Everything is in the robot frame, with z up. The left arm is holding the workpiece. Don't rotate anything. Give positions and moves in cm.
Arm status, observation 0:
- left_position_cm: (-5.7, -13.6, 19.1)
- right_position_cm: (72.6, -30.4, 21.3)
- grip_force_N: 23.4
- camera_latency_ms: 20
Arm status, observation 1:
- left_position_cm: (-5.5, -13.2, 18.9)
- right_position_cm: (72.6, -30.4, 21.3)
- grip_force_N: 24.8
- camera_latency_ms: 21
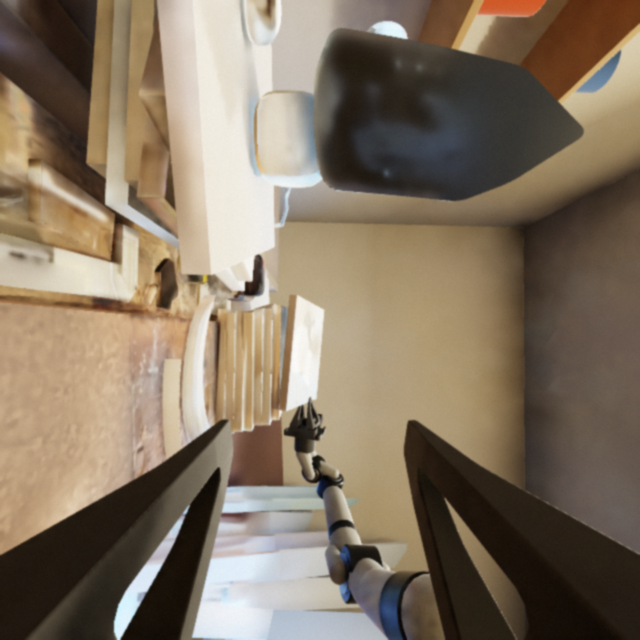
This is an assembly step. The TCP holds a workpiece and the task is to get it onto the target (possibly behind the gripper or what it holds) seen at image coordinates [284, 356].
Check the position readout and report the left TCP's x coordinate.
-5.5

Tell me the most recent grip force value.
24.8 N

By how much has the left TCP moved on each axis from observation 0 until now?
(0.2, 0.4, -0.2)
